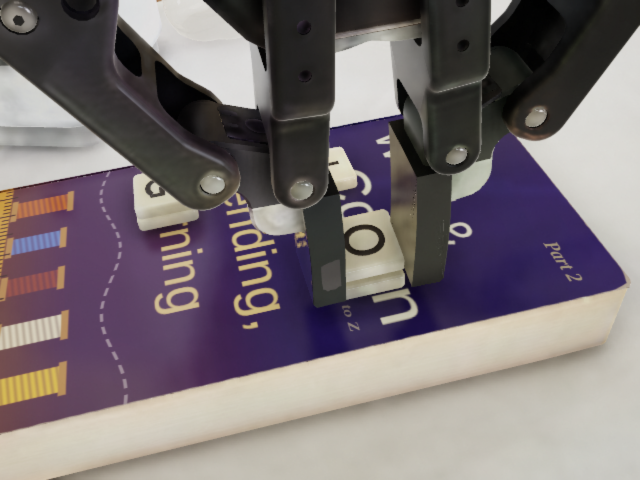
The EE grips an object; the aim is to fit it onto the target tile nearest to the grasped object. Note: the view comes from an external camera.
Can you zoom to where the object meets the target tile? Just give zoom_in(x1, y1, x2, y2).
zoom_in(280, 170, 430, 320)
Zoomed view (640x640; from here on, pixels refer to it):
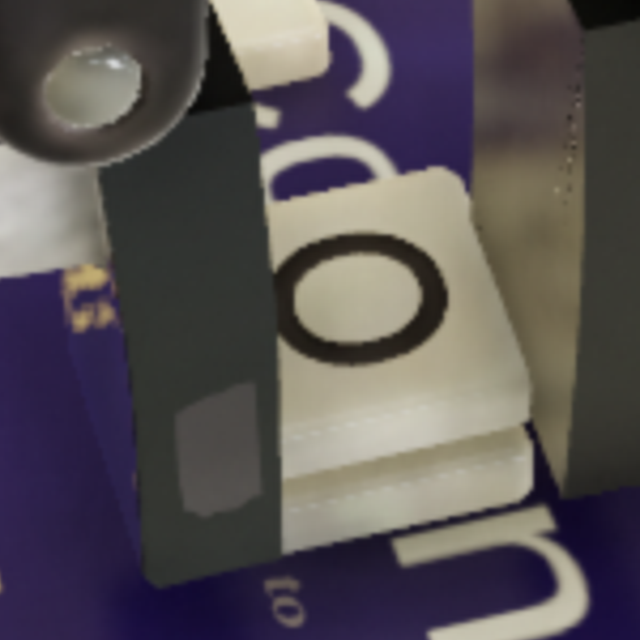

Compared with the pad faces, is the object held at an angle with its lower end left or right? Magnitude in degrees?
0°

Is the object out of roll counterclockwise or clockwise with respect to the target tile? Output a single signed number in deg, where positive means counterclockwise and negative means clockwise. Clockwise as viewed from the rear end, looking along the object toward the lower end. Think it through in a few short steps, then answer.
Across its lower end, its midline runs from (213, 370) to (497, 307)
Matched to the target tile, that would run from (213, 370) to (497, 307)
So it's rolled about 0°
So: 0

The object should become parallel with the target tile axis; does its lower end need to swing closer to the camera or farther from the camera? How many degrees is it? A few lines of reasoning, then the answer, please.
Lower end at (355, 338)
10 mm back along its center line: (356, 242)
If it were straight, that would be at (350, 224)
The difference has a component of 17.4 px closer to the camera
At about 10.59 px/mm, that's 17.4 / 10.59 = 1.6 mm
Its rear end leans asin(1.6 / 10) = 9° that way, so its lower end points farther from the camera
So: closer, 9°

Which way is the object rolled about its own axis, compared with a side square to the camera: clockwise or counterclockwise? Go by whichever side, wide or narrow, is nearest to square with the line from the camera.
counterclockwise

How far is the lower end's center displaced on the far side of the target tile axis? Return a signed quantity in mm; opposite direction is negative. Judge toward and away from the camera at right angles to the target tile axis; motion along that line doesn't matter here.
-2.0

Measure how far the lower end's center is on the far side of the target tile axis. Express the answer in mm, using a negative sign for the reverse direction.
-2.0

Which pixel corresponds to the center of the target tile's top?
(357, 384)

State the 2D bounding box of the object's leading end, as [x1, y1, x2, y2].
[177, 198, 542, 489]

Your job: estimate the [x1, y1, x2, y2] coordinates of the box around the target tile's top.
[184, 262, 541, 517]

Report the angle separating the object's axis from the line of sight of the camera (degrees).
37°

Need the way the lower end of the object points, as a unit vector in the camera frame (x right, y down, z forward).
[0.05, 0.61, 0.79]

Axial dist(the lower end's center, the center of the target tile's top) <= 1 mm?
no

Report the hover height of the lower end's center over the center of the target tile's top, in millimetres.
6.2 mm

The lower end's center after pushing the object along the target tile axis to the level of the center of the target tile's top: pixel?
(358, 405)

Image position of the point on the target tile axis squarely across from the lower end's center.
(354, 317)
